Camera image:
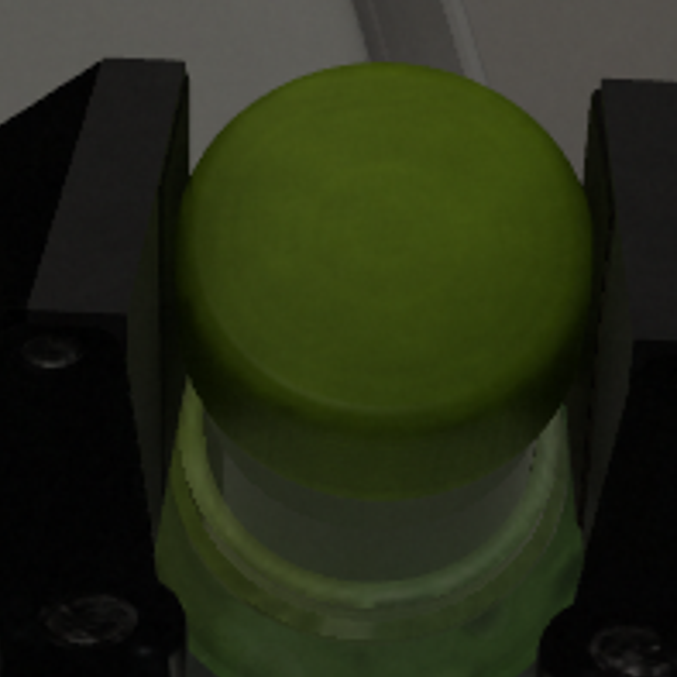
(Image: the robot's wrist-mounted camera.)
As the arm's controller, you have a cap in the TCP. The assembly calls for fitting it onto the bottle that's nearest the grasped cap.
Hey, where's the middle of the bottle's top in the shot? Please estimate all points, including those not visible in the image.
(374, 367)
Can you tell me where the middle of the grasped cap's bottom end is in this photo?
(380, 311)
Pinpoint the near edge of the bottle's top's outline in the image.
(362, 531)
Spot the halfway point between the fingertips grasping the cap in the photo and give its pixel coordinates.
(384, 235)
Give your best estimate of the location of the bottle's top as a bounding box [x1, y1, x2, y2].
[200, 214, 549, 531]
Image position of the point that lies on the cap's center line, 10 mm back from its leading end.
(383, 248)
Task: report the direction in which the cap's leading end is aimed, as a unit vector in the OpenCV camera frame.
[0.03, 0.43, 0.90]
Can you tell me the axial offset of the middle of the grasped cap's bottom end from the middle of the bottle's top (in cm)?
0.23 cm
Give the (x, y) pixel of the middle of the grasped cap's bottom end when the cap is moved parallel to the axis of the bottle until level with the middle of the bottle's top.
(379, 325)
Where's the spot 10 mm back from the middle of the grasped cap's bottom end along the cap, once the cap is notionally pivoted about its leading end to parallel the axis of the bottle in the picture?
(385, 247)
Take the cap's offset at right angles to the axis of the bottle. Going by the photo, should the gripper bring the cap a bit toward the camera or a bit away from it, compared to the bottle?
A bit toward the camera, 3.5 mm.
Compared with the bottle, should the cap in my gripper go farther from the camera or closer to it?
It should go closer to the camera.
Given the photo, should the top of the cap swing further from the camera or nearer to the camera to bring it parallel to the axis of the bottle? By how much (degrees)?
Further, 1 deg
